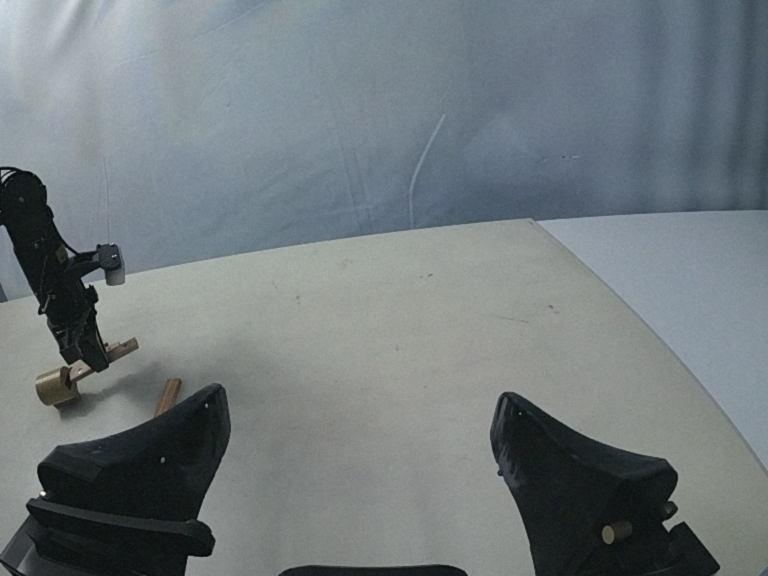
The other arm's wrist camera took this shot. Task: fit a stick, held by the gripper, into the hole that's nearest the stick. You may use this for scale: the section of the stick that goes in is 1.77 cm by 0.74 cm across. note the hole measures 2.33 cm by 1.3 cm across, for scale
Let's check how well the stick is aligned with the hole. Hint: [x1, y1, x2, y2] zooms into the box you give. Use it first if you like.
[20, 330, 120, 430]
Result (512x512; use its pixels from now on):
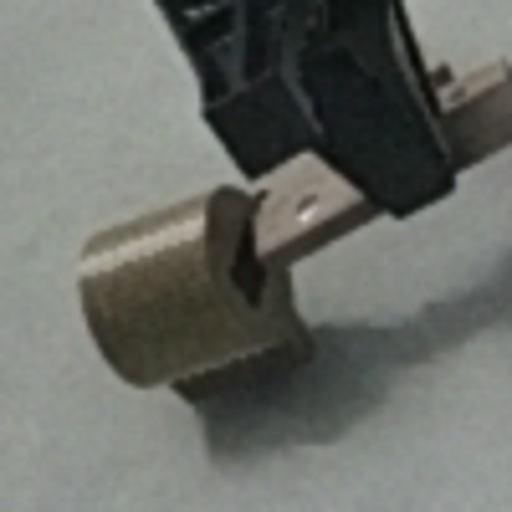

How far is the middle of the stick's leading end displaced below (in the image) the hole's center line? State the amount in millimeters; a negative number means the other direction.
-3

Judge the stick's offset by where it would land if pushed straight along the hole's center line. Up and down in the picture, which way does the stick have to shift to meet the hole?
Down

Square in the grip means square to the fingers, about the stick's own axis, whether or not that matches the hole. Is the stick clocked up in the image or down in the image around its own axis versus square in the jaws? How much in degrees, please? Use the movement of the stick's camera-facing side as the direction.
Can't tell exactly from this view: somewhere between 14.0° up and 20.0° down. I'd look again from closer, or from another side.

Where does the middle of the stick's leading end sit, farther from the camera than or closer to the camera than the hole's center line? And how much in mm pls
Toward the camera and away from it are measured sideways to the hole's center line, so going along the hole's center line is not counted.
Unclear from this view: somewhere between 3 mm closer and 10 mm farther. I'd look again from closer, or from another side.

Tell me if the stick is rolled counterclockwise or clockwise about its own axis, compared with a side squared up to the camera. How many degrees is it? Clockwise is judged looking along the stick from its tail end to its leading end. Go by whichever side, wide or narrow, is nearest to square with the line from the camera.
Can't tell exactly from this view: probably between 14.0° counterclockwise and 48.0° counterclockwise. I'd look again from closer, or from another side.

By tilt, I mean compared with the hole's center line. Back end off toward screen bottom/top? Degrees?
Toward screen top, 7.7°

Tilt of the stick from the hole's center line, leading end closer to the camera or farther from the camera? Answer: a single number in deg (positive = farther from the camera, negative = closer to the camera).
-11.6

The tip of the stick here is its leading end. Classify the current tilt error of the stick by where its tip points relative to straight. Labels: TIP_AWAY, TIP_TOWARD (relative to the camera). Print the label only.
TIP_TOWARD

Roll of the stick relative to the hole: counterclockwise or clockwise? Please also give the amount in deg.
Can't tell exactly from this view: somewhere between 18.0° clockwise and 16.0° counterclockwise. A closer look or another angle would help.
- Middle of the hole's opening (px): (251, 264)
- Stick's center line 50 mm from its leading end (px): (411, 163)
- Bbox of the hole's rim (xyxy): [229, 216, 272, 313]
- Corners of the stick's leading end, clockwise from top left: (253, 215), (267, 234), (270, 278), (255, 258)
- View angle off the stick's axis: 70.9°
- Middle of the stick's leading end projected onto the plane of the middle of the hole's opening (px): (247, 251)
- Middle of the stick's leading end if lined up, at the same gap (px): (265, 259)
